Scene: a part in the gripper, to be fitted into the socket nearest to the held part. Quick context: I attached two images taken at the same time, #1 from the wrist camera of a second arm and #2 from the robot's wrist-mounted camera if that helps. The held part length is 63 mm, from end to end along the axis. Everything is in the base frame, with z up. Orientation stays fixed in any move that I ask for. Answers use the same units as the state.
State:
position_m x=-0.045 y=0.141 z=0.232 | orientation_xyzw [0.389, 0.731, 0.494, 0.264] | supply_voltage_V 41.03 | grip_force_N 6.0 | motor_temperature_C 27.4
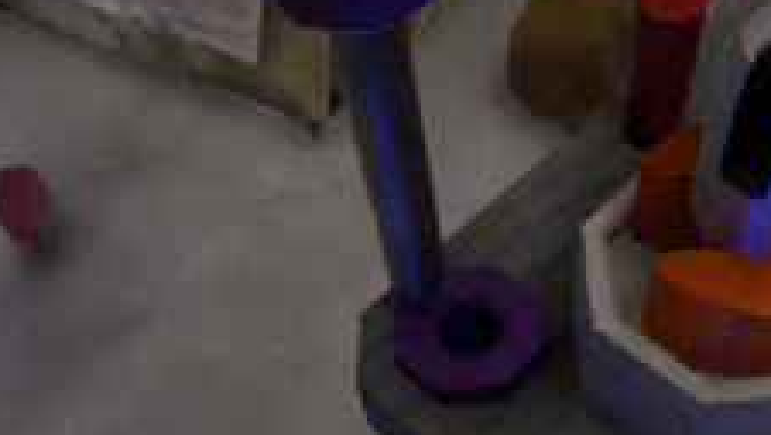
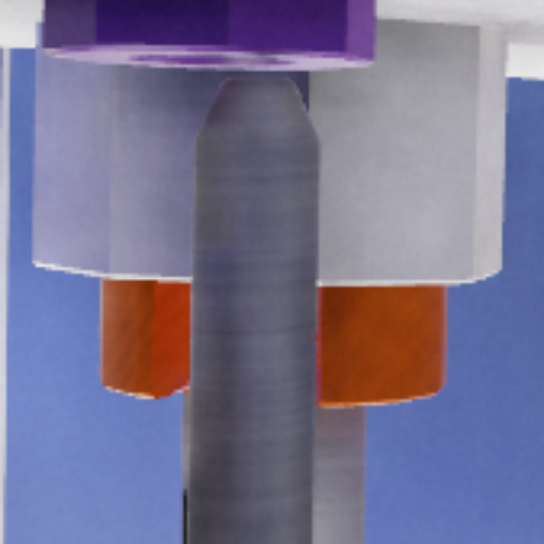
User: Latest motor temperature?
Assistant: 27.4 C
